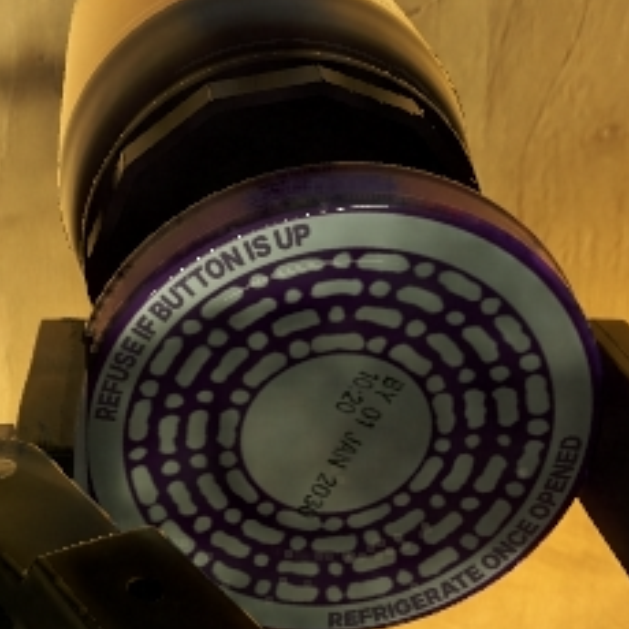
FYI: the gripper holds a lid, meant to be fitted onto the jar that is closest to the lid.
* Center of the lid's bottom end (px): x=326, y=401
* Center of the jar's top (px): x=288, y=275
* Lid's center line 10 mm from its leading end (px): x=338, y=444
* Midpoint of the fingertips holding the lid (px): x=310, y=369
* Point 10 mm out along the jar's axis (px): x=298, y=307
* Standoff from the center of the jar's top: 27.1 mm
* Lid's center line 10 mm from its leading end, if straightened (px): x=339, y=445
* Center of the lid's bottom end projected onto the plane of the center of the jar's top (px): x=297, y=302
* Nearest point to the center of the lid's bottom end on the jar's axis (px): x=316, y=371

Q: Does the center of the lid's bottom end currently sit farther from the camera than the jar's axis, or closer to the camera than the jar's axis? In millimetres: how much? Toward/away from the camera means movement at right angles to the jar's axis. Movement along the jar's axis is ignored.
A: 4.9 mm farther

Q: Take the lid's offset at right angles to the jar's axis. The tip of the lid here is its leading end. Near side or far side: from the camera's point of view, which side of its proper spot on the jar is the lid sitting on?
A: Far side

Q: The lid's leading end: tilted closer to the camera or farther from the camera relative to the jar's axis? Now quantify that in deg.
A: 1.1° farther

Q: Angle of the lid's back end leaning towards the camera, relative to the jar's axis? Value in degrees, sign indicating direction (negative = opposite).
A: 1.1
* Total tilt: 1.3°
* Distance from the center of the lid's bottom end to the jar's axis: 4.9 mm
